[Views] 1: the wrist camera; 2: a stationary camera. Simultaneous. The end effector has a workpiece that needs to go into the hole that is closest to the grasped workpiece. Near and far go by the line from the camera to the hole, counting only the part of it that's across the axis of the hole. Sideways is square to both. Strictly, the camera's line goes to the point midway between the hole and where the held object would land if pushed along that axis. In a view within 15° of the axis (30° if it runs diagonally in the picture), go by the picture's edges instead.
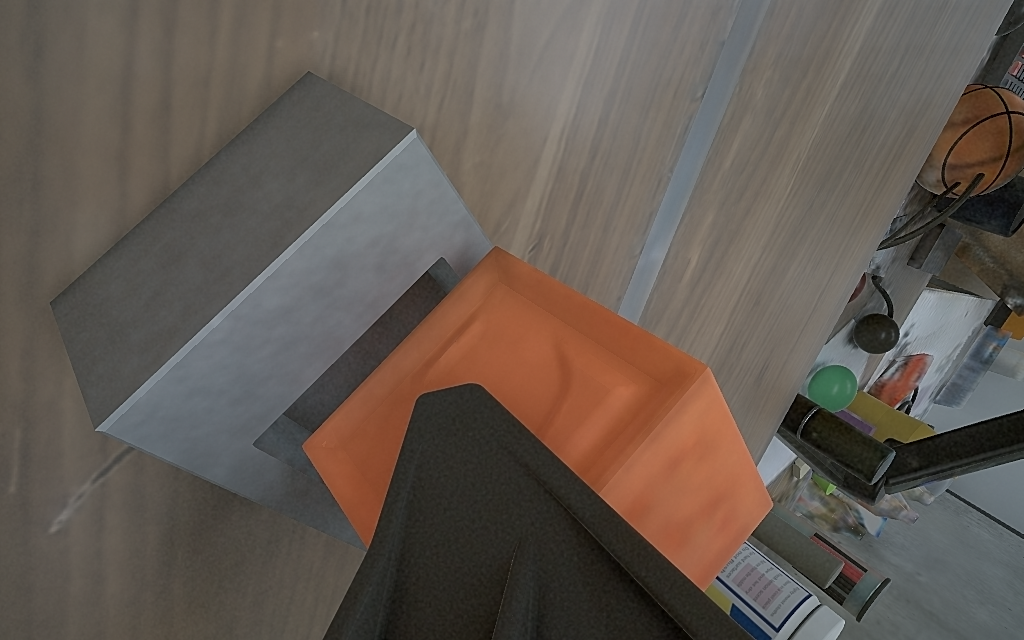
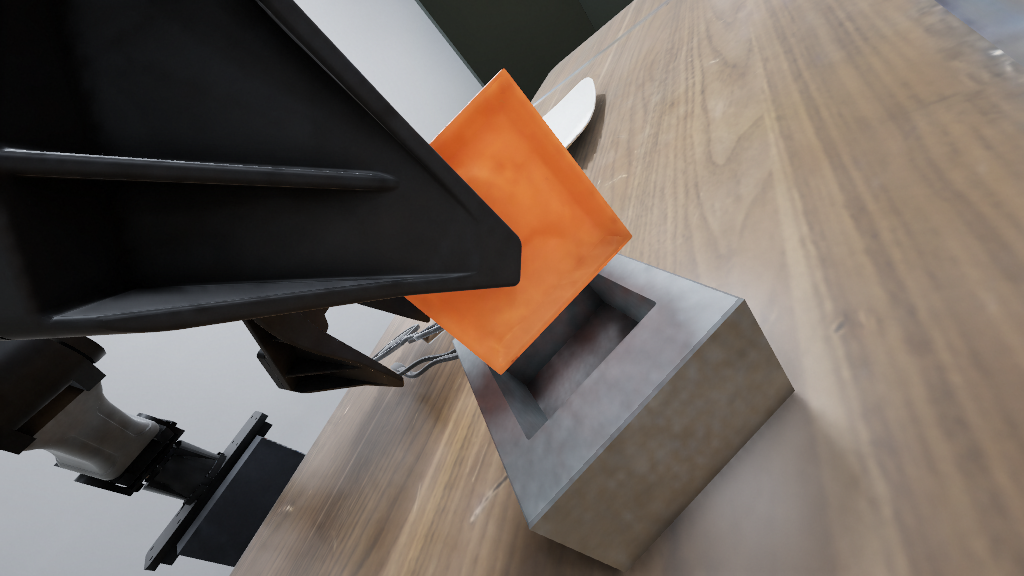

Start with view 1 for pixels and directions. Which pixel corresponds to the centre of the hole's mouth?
(415, 403)
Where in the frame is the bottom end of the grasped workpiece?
(469, 407)
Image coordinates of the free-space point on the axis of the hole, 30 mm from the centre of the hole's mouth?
(488, 481)
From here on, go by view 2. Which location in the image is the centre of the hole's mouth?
(550, 331)
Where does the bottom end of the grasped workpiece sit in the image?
(535, 283)
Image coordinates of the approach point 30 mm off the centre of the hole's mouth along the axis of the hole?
(495, 280)
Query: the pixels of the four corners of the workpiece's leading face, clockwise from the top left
(557, 223), (634, 236), (501, 376), (469, 315)
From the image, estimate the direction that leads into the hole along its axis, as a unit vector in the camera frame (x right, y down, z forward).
[0.64, 0.61, 0.47]
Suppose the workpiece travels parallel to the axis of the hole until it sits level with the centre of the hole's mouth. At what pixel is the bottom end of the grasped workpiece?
(561, 310)
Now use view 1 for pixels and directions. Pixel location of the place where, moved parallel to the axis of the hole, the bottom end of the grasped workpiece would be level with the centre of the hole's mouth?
(431, 369)
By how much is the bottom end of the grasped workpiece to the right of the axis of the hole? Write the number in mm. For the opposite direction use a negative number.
8.3
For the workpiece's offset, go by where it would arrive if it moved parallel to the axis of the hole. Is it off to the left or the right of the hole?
right
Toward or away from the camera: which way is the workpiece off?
Toward the camera
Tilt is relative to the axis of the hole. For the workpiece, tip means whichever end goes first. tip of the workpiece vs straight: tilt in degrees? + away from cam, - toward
+6°
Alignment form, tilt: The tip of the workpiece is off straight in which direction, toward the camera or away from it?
The tip is off straight by 6° away from the camera.
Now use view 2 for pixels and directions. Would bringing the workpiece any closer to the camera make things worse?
No
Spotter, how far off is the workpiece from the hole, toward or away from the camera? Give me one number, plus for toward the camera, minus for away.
-4.6 mm
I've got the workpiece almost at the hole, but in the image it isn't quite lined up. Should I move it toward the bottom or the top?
bottom
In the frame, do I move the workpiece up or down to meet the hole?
down
